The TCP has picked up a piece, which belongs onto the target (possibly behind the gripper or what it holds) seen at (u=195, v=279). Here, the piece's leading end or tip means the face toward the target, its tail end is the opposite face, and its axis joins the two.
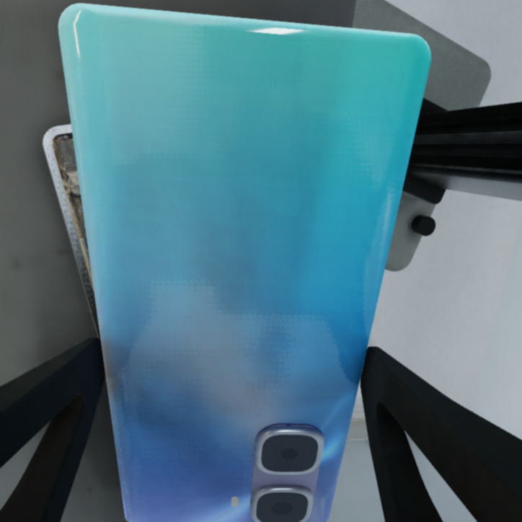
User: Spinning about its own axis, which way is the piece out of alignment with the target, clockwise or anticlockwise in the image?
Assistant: It's out clockwise.
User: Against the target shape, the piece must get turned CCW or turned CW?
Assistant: CCW
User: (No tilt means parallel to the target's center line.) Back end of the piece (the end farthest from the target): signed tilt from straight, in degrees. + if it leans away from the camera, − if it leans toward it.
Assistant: 10.5°
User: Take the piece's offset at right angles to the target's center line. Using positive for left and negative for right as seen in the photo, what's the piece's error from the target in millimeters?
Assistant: -6.6 mm
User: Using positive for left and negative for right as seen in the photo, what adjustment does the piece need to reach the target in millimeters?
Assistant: +6.6 mm
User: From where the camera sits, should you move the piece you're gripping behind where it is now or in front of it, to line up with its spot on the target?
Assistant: In front
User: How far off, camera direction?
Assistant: 13.1 mm too far from the camera.
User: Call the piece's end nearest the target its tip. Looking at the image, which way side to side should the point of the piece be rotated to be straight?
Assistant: Left
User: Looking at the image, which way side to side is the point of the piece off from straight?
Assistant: Right
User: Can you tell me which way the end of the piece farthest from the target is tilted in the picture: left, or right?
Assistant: Left
